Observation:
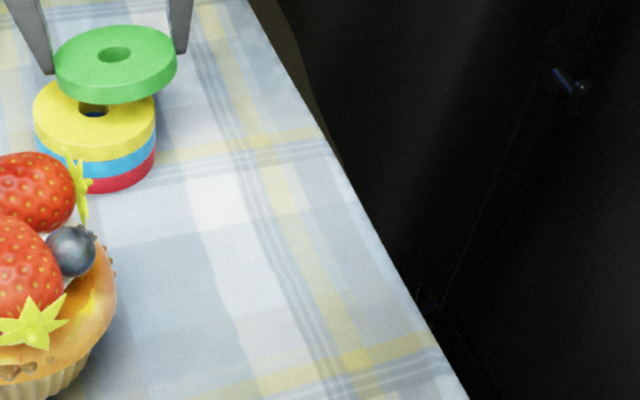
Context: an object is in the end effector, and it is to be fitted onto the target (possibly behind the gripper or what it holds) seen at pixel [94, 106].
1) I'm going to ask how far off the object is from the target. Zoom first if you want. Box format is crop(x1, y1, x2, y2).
crop(0, 0, 260, 260)
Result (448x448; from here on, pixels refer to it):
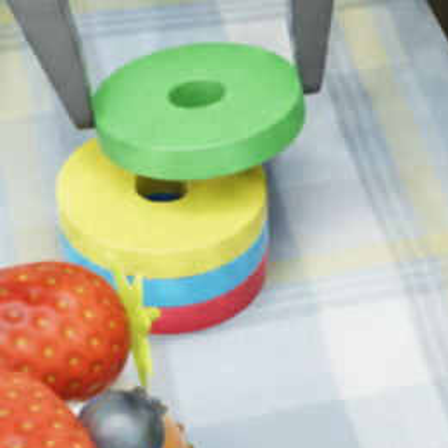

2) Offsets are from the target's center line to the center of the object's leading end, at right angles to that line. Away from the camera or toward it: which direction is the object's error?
Away from the camera.

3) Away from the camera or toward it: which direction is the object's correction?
Toward the camera.

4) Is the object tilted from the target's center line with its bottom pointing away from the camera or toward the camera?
Toward

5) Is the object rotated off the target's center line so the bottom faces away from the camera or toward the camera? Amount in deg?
7 degrees toward

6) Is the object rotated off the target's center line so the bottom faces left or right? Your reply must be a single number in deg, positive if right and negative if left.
7

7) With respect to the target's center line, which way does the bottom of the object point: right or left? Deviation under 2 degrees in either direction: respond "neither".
Right

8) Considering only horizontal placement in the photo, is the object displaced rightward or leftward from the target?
It's displaced rightward.

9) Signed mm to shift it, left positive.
9 mm
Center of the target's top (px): [162, 183]
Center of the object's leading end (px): [202, 124]
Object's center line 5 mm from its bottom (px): [198, 104]
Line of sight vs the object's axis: 60 degrees
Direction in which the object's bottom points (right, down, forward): [0.03, 0.78, 0.63]

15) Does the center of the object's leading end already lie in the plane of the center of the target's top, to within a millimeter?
No
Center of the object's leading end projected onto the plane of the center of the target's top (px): [203, 161]
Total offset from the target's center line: 11 mm
